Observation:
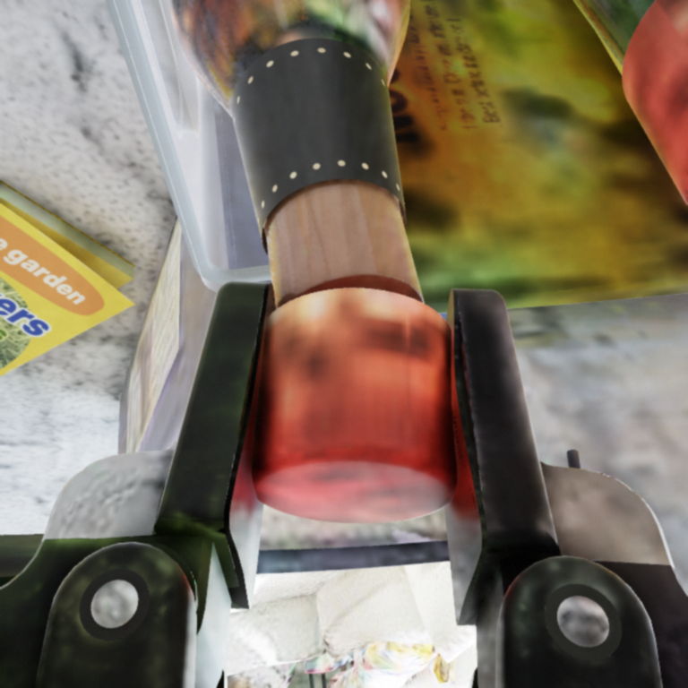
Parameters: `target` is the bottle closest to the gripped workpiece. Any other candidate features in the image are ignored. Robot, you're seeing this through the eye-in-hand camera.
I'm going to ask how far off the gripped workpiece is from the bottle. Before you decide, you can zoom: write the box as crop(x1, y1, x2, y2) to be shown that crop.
crop(200, 210, 590, 600)
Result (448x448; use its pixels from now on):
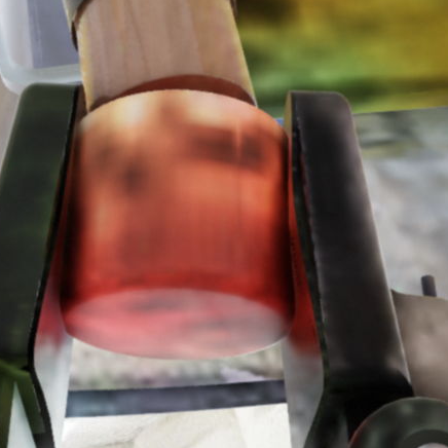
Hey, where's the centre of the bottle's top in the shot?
[174, 129]
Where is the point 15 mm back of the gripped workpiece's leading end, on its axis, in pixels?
[176, 274]
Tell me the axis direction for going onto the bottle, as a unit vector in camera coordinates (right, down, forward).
[-0.15, -0.84, 0.53]
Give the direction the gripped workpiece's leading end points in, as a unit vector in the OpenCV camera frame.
[0.03, -0.86, 0.51]
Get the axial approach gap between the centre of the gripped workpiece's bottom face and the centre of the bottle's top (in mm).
5.6
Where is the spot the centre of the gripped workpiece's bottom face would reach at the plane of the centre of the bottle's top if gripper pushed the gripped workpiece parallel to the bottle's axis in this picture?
[172, 114]
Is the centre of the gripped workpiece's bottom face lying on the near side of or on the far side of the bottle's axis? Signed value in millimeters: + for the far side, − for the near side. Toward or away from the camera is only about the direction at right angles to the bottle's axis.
-3.2
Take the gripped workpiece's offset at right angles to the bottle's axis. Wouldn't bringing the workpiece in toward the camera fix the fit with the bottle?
No
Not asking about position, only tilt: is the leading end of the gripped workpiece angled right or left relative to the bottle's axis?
right
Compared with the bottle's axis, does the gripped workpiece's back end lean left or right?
left
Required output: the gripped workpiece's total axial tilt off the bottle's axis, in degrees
10
